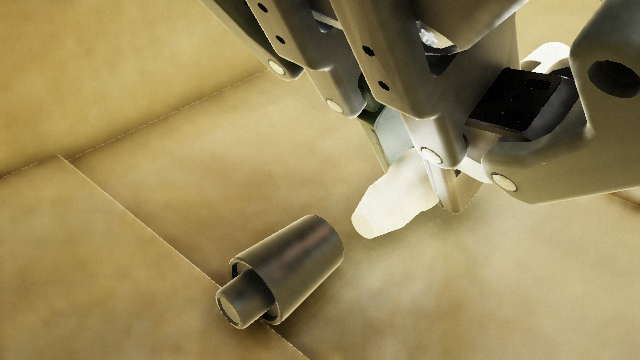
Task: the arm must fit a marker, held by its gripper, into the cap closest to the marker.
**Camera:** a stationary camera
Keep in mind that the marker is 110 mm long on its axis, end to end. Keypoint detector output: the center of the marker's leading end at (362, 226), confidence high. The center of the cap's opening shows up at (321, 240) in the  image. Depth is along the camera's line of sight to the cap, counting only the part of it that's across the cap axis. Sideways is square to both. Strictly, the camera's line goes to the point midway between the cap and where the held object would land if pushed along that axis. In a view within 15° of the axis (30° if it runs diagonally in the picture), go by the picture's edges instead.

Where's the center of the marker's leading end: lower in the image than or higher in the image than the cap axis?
Lower

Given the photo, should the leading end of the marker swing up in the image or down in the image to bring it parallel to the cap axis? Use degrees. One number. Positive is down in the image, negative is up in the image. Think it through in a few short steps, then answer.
Leading end at (362, 226)
20 mm back along its center line: (408, 187)
If it were straight, that would be at (406, 190)
The difference has a component of 1.3 px up in the image
At about 3.5 px/mm, that's 1.3 / 3.5 = 0.4 mm
Its back end leans asin(0.4 / 20) = 1° that way, so its leading end points down in the image
Answer: -1

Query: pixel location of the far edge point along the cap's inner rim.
(310, 249)

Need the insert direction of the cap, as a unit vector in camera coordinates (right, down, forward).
[-0.68, 0.46, -0.57]

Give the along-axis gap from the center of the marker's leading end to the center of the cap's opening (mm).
12.8 mm

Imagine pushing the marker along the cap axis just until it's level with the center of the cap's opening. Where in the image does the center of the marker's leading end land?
(330, 251)
